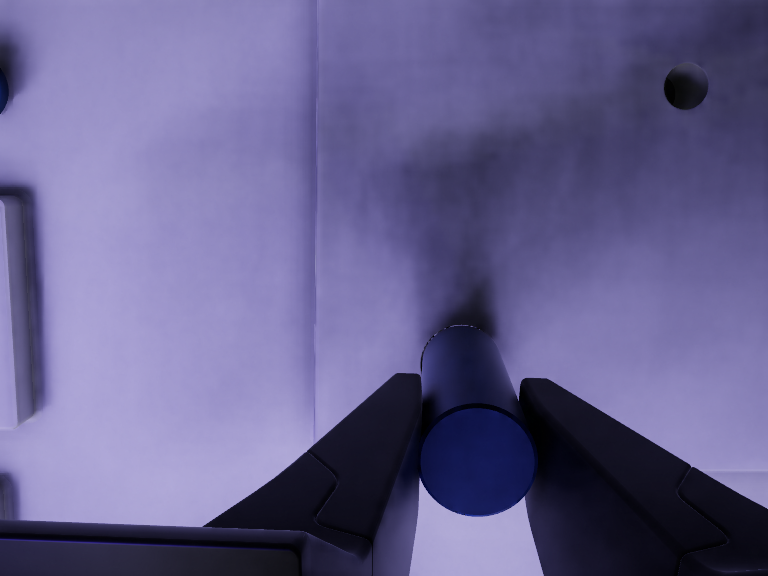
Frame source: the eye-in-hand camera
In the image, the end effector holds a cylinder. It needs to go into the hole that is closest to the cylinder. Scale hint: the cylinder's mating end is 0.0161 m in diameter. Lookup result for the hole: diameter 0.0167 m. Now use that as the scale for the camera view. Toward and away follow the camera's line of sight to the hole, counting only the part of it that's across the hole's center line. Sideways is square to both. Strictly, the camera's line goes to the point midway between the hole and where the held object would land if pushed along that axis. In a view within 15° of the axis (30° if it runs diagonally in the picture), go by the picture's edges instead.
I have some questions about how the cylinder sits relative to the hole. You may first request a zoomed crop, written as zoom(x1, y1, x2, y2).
zoom(370, 280, 620, 530)
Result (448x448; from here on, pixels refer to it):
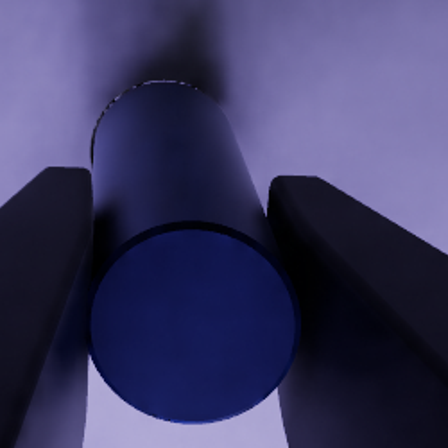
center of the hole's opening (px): [161, 150]
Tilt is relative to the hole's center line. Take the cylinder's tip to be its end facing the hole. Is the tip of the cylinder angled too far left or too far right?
Too far right
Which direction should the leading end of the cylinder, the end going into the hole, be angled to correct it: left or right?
left
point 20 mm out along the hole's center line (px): [193, 201]
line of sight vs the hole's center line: 18°
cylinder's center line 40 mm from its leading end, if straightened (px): [244, 277]
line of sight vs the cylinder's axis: 16°
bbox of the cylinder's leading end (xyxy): [94, 80, 234, 216]
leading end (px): [164, 149]
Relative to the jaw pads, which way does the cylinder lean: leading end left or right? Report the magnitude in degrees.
right, 2°
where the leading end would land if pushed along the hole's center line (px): [157, 138]
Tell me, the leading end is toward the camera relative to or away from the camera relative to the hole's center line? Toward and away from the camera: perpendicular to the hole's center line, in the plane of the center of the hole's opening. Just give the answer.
toward
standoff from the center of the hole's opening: 4.8 mm
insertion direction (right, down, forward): [-0.05, -0.15, 0.99]
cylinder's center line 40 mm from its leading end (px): [185, 279]
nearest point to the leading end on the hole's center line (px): [168, 161]
